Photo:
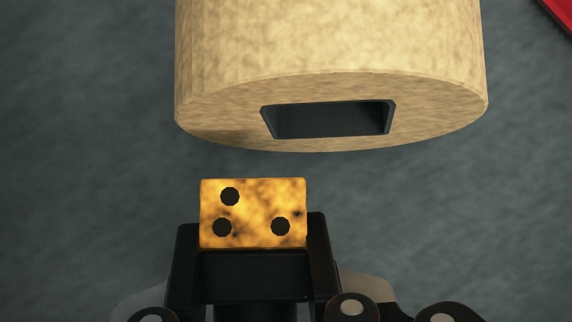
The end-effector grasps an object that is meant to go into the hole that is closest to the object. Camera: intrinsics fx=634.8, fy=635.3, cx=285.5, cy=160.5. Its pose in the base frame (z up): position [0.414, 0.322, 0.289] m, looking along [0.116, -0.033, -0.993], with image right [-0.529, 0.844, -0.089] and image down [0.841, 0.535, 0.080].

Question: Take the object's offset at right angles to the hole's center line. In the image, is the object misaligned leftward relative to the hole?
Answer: Yes
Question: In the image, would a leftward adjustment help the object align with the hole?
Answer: No
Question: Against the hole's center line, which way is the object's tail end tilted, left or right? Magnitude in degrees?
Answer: 0 deg
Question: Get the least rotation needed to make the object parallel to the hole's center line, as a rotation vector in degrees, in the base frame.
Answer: [0, 0, 0]
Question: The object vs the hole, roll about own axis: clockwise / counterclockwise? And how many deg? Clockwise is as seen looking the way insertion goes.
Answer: 7 deg clockwise
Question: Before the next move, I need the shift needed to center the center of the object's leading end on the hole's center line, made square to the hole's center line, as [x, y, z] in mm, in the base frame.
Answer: [-12.0, 18.4, -2.3]
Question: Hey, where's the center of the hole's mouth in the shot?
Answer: [328, 121]
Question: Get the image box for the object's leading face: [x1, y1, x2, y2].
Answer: [199, 176, 305, 195]
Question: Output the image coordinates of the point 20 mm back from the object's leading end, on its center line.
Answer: [255, 257]
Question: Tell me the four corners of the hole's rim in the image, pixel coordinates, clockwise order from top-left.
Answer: [262, 106], [391, 100], [383, 133], [278, 138]
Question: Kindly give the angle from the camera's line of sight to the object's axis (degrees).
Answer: 81
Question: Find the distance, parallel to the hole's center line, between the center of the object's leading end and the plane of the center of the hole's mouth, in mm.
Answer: 19.1 mm
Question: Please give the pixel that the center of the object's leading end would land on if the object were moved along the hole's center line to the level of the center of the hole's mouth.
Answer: [253, 122]
